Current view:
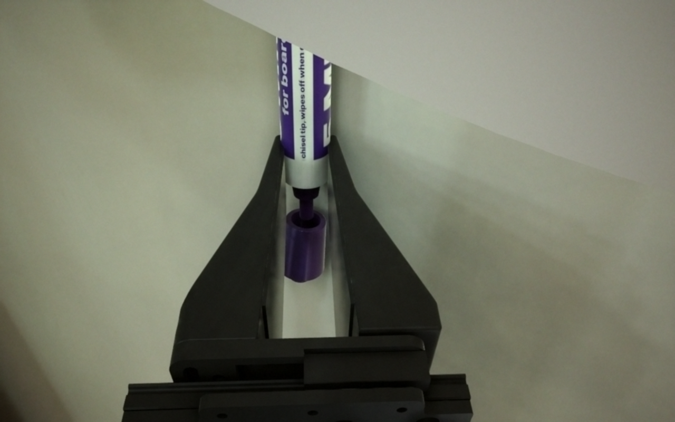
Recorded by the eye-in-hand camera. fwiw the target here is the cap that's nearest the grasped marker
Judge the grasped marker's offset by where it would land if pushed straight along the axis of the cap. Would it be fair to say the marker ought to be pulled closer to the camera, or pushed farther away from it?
pushed

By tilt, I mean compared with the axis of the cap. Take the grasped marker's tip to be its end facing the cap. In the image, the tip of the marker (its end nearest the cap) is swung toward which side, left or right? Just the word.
right
